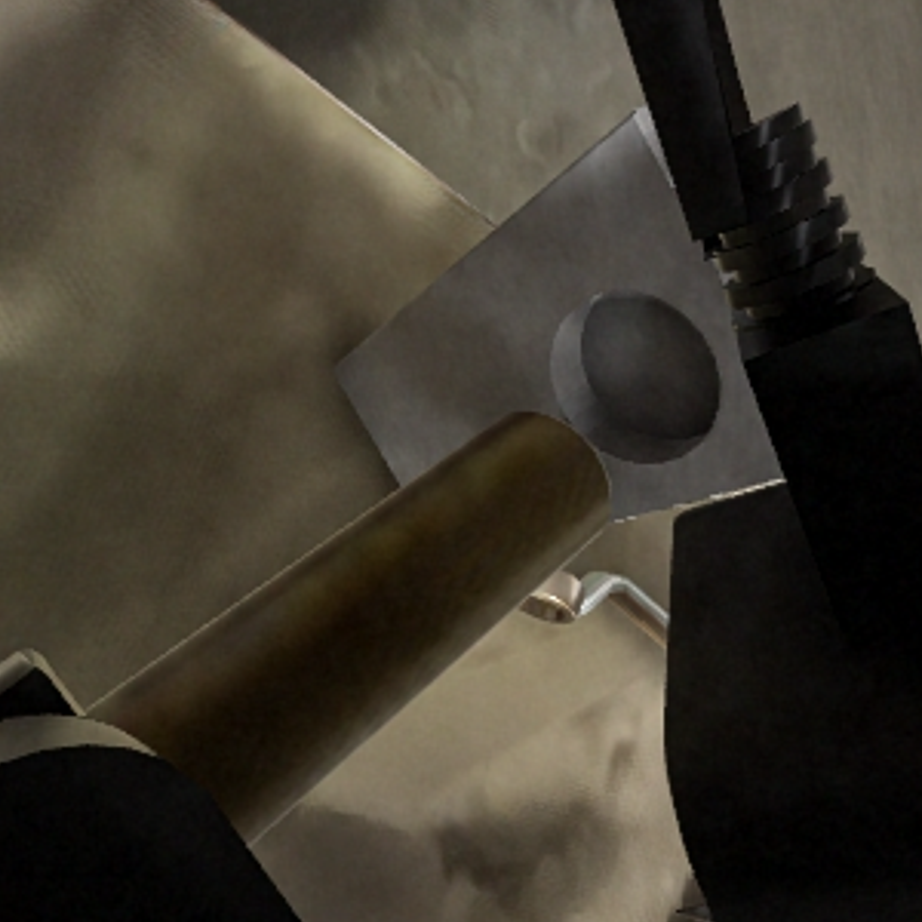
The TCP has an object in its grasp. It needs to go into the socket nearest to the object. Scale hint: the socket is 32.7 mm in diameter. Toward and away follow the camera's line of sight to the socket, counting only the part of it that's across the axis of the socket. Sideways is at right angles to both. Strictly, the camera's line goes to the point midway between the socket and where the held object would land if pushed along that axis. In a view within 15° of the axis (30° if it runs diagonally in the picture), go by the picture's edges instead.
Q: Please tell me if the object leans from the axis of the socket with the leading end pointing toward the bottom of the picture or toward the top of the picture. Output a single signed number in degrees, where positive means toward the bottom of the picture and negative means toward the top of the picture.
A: -1

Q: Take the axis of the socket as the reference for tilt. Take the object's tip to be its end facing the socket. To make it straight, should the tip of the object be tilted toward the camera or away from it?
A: The tip should be tilted 6° away from the camera.

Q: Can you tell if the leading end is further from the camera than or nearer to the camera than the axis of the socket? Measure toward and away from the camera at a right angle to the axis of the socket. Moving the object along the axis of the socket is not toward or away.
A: Further

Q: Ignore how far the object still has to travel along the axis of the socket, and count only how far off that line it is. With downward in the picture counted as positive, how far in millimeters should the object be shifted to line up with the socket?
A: -4.9 mm

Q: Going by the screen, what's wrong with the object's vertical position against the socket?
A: It's low

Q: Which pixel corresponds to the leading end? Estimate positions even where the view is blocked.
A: (555, 470)

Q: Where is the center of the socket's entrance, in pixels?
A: (628, 381)

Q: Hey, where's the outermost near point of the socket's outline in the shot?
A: (697, 327)

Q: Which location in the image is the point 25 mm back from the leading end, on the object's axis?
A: (466, 540)

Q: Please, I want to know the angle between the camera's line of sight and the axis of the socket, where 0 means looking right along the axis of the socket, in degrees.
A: 37

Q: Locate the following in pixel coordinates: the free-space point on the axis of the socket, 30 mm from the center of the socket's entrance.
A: (530, 453)

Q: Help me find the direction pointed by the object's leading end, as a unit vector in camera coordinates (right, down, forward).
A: [0.73, -0.51, 0.46]

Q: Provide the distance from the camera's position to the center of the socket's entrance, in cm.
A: 13.7 cm

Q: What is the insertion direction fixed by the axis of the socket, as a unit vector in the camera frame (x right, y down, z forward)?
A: [0.70, -0.46, 0.55]

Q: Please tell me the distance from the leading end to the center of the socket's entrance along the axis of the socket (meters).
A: 0.0105

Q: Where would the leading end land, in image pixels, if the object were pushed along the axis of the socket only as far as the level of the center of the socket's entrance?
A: (584, 447)

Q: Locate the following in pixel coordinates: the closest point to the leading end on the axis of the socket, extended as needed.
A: (597, 404)

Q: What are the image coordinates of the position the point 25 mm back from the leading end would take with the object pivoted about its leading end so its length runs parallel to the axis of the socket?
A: (472, 535)
